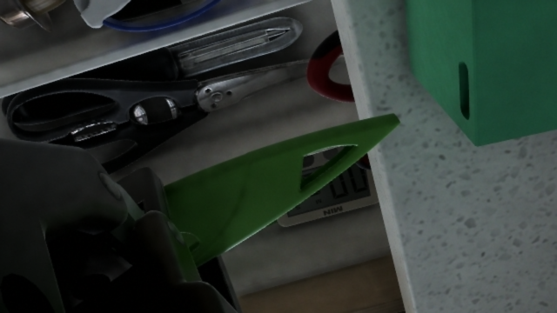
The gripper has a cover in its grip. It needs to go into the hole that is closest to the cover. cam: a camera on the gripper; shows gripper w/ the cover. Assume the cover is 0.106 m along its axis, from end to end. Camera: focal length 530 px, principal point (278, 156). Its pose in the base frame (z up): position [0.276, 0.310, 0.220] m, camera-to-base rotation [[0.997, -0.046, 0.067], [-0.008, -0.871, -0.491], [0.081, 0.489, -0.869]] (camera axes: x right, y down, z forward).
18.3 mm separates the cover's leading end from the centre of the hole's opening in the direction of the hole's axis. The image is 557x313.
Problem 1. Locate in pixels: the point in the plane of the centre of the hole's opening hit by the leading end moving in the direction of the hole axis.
(469, 102)
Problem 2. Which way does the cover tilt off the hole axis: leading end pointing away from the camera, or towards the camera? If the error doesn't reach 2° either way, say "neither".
towards
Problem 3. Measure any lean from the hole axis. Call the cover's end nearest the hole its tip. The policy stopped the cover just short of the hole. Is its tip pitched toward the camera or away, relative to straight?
Its tip is pitched toward the camera.
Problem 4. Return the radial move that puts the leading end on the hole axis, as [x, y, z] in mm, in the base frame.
[-0.4, 1.8, -3.3]
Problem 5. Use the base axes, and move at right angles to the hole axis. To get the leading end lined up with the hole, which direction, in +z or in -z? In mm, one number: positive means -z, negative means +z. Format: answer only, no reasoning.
3.3
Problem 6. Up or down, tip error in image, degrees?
Up 14°
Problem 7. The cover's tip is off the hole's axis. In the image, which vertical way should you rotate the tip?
Down
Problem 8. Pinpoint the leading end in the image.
(397, 118)
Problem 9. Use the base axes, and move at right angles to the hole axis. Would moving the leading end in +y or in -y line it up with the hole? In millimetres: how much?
1.8 mm +y
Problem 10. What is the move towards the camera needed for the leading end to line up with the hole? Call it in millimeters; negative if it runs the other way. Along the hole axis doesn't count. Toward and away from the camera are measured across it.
-2.1
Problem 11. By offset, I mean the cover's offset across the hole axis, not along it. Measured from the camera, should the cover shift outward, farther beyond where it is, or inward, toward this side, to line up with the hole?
Outward
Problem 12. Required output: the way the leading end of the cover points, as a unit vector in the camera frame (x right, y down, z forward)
[0.89, -0.44, -0.09]
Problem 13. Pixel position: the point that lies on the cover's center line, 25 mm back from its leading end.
(307, 161)
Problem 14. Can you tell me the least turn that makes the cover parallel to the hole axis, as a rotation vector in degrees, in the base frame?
[1, -4, -14]
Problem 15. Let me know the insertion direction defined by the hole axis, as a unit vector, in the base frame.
[0.98, 0.19, 0.00]
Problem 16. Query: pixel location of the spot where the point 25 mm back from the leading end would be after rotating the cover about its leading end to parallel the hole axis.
(299, 139)
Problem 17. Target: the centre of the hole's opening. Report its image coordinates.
(464, 90)
